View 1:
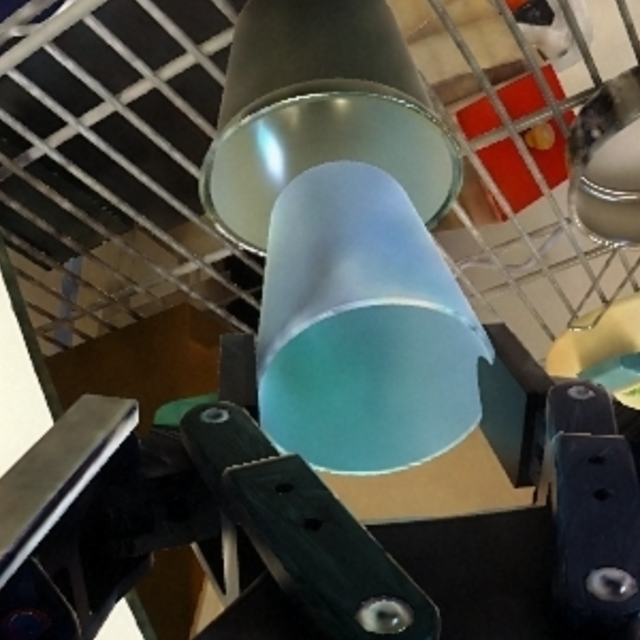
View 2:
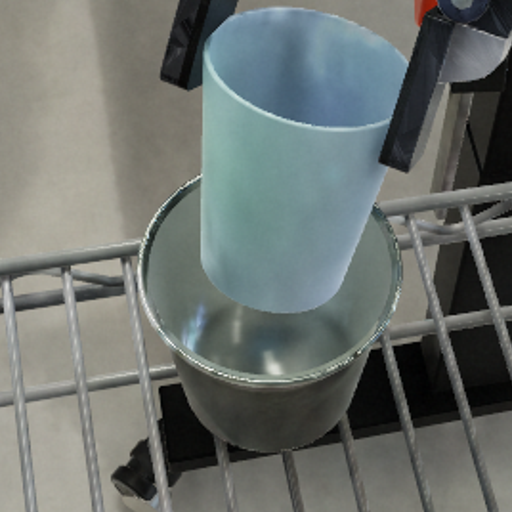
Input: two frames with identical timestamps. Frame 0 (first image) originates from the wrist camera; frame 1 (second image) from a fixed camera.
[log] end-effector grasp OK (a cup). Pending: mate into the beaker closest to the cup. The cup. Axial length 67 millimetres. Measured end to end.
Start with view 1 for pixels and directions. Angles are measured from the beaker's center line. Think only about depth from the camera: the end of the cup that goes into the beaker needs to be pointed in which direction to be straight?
Toward the camera
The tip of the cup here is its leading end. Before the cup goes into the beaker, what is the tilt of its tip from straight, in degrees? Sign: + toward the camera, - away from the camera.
-19.6°
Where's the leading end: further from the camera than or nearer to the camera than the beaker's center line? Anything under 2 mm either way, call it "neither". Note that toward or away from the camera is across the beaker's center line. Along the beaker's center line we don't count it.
Further
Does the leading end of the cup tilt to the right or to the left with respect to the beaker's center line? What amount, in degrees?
3.5° left
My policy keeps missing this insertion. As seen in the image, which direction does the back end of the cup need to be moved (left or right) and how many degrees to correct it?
Left, 3.5 degrees
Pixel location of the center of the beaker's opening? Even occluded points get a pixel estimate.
(332, 190)
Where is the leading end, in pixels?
(341, 221)
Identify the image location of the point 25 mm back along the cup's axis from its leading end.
(353, 274)
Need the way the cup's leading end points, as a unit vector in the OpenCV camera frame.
[-0.04, -0.54, 0.84]
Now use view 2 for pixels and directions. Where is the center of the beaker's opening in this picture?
(271, 265)
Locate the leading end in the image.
(271, 266)
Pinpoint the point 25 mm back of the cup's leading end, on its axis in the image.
(286, 195)
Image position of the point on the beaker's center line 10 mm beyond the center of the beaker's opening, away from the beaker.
(271, 246)
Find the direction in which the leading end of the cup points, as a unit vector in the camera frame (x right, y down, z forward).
[-0.23, 0.74, 0.64]
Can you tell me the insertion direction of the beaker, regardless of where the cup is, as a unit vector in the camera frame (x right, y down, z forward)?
[-0.10, 0.50, 0.86]
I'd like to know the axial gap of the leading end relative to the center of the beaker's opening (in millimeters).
8
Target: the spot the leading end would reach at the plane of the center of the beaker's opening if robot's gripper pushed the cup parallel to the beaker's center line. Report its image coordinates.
(271, 280)
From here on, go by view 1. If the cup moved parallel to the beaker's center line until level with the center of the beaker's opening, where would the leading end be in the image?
(339, 200)
